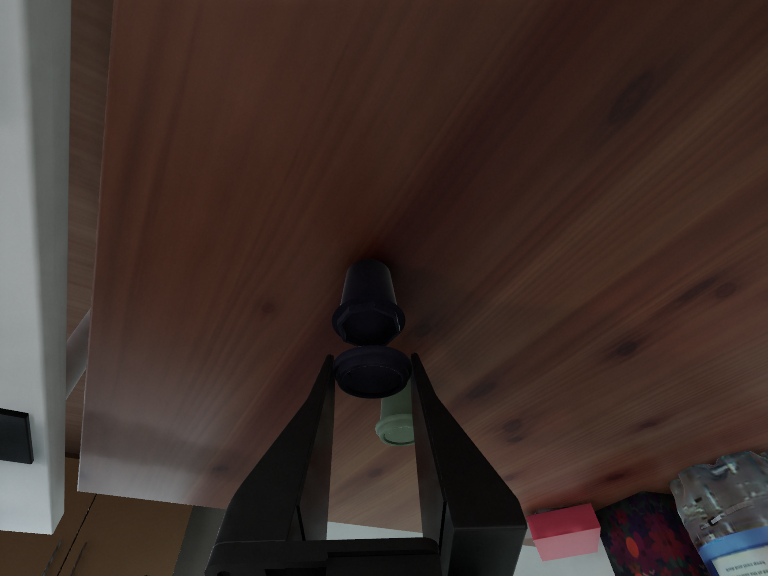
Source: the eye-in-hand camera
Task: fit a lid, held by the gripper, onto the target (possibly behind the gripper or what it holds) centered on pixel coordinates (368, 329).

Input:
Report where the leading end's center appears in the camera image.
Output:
(372, 368)
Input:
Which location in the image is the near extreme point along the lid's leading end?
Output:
(372, 344)
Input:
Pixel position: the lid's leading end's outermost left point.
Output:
(332, 368)
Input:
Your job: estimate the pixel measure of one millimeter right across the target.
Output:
2.1
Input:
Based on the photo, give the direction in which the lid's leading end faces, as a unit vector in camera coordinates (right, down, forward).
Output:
[-0.02, -0.73, 0.69]
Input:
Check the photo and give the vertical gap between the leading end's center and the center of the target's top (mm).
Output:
18.3 mm
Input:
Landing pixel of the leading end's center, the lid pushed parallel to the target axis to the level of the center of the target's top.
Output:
(372, 336)
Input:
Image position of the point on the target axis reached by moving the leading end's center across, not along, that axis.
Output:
(368, 361)
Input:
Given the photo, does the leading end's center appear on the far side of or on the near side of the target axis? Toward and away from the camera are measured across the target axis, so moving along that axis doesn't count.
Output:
far side
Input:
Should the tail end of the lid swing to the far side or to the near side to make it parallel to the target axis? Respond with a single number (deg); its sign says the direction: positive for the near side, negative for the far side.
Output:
3
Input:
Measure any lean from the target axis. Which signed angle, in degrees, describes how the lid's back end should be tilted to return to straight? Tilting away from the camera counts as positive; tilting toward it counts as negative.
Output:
-3°
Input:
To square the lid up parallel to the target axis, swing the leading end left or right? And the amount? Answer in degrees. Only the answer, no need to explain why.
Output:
left, 1 degree
